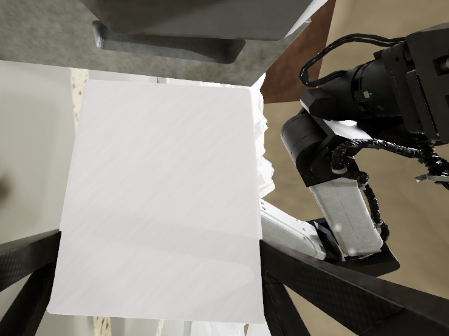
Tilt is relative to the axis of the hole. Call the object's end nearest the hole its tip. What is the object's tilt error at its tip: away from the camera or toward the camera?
The tip is off by 4° toward the camera.
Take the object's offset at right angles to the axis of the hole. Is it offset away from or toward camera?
Toward
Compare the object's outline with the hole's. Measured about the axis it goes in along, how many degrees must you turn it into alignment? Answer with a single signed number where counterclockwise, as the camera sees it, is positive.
-6 degrees
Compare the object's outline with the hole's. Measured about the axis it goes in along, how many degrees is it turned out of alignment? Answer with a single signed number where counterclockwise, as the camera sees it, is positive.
+6 degrees
